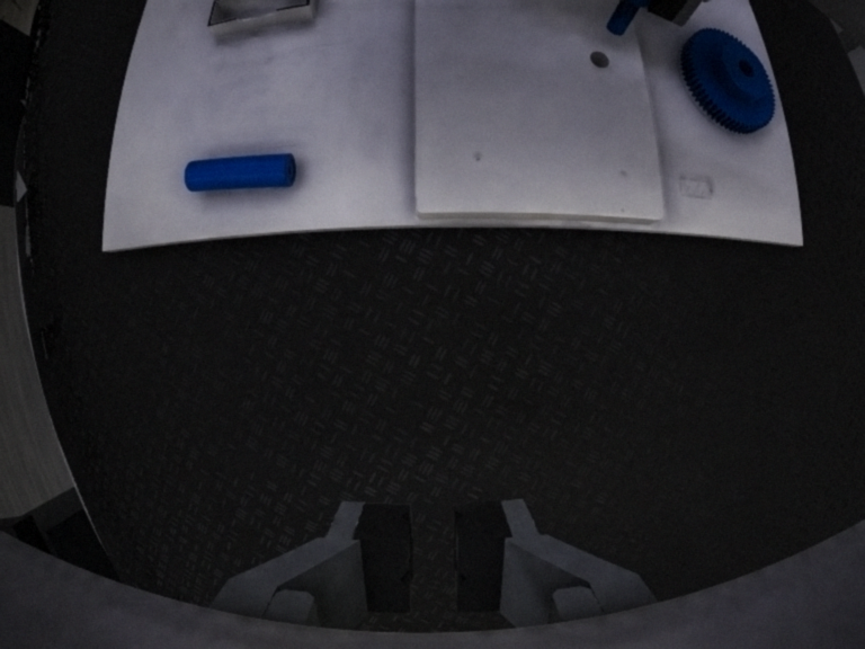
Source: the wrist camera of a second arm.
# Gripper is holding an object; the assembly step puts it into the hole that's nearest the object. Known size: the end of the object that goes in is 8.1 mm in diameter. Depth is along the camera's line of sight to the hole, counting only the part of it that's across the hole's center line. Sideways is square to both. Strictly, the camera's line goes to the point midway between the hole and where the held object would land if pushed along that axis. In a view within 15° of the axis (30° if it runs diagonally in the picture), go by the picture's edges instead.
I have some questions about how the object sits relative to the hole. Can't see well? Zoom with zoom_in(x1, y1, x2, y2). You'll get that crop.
zoom_in(540, 0, 660, 120)
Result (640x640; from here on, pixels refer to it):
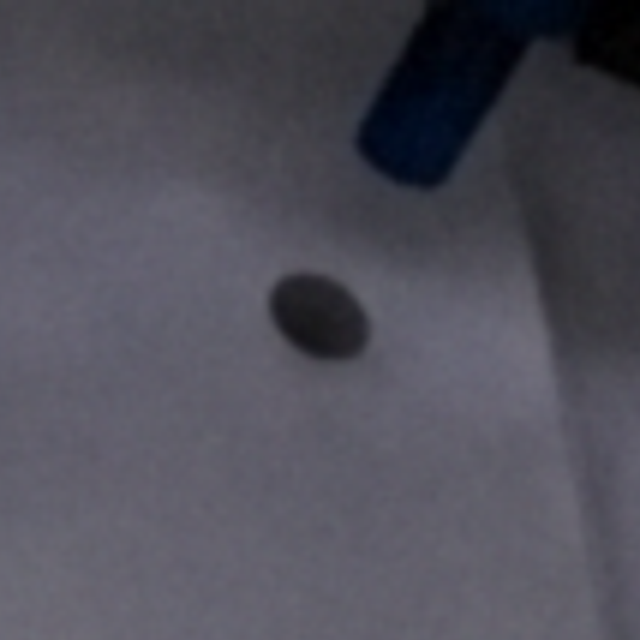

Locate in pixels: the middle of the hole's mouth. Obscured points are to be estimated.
(320, 315)

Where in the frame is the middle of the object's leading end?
(401, 156)

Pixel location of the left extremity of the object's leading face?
(357, 129)

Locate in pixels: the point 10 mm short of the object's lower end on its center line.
(449, 74)

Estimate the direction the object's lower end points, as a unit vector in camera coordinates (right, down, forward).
[-0.06, 0.13, 0.99]

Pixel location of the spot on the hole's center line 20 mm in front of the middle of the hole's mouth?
(407, 193)

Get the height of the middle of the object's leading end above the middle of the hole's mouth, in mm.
16.5 mm

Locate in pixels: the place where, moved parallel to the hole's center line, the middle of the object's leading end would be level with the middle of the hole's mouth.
(331, 257)

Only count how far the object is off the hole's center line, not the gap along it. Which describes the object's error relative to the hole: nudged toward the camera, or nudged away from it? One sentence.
It's nudged away from the camera.

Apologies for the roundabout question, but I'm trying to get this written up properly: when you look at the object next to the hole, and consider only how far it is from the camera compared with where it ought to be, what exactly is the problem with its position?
It's too far from the camera

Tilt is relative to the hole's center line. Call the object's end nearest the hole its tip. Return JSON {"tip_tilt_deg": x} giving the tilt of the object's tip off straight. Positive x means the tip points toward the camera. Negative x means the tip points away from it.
{"tip_tilt_deg": 11}
